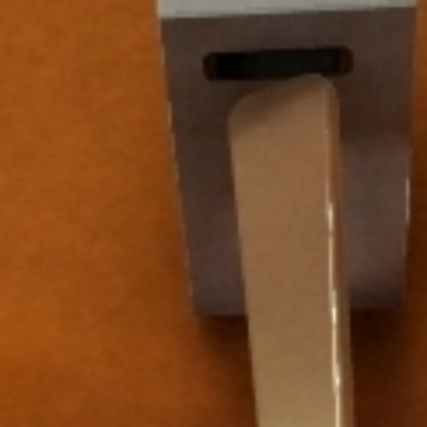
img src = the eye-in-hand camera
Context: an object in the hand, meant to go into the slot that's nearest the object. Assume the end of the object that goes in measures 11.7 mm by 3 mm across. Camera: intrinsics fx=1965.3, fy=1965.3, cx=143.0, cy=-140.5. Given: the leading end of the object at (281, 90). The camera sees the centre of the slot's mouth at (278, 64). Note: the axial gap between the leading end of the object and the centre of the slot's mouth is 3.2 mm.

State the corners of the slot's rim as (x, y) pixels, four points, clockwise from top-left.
(214, 54), (340, 48), (340, 73), (216, 79)

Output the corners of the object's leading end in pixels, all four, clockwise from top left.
(228, 98), (321, 63), (333, 82), (241, 116)

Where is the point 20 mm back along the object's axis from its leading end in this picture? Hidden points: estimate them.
(291, 234)

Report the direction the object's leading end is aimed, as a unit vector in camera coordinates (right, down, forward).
[0.00, -0.60, 0.80]

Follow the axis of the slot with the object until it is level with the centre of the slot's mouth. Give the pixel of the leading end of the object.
(279, 65)

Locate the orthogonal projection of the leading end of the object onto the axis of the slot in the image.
(279, 89)

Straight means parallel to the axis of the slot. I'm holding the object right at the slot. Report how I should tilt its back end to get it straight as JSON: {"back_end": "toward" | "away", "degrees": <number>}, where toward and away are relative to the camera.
{"back_end": "away", "degrees": 12}

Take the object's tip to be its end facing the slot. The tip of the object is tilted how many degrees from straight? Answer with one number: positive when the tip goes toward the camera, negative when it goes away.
-12°

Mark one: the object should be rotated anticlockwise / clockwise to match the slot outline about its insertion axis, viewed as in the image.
clockwise

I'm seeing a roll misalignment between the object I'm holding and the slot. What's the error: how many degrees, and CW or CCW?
24° CCW

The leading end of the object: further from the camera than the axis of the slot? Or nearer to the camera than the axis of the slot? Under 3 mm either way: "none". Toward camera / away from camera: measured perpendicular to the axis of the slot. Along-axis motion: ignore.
none

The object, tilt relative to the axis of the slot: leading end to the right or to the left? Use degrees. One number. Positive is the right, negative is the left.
-1
